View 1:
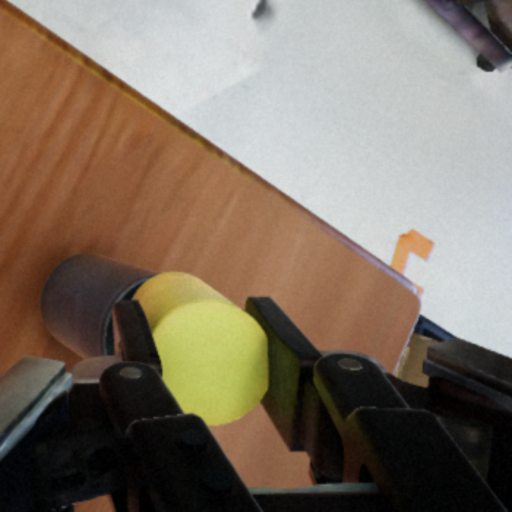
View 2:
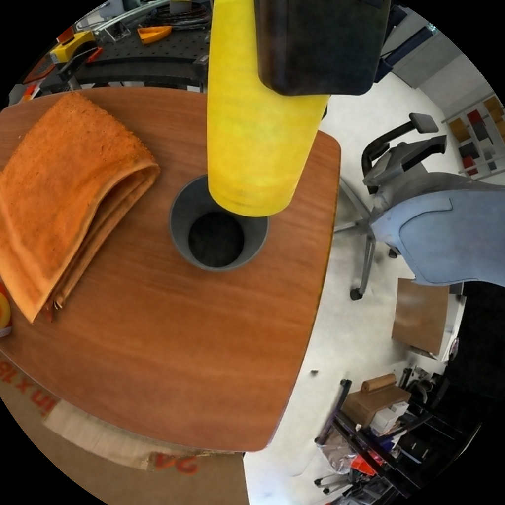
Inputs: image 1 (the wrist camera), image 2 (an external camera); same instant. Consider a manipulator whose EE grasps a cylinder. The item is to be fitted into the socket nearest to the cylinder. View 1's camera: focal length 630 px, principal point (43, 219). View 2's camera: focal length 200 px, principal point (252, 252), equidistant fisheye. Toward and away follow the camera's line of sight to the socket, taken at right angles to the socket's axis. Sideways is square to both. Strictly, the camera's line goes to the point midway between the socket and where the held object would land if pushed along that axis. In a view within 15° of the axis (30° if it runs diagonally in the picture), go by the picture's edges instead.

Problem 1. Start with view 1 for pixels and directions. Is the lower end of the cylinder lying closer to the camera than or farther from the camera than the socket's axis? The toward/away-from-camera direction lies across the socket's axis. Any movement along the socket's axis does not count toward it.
Closer
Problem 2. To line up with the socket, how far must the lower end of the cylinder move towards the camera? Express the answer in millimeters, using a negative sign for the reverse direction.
-9.9
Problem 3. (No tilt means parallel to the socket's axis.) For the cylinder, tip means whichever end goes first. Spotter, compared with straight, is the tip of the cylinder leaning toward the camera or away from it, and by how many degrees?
Away from the camera, 25°
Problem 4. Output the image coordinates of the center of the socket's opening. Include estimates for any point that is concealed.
(157, 335)
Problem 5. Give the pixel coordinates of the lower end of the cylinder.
(174, 316)
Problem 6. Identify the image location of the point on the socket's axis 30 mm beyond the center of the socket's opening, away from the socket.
(208, 359)
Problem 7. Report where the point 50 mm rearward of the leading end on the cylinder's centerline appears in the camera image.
(201, 353)
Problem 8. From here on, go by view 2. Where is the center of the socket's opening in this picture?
(219, 219)
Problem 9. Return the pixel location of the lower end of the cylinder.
(251, 185)
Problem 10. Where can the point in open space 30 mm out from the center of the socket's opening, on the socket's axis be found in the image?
(224, 193)
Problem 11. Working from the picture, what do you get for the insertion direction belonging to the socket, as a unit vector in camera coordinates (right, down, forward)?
[-0.20, 0.07, 0.98]
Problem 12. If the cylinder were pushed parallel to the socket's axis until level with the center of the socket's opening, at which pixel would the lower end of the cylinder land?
(242, 201)
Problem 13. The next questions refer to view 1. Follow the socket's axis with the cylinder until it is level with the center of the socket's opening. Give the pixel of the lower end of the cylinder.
(144, 304)
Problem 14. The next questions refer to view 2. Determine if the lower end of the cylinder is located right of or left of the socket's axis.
Right
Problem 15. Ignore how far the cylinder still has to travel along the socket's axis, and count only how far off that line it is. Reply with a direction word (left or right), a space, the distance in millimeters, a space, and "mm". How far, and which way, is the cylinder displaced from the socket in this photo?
right 6.9 mm
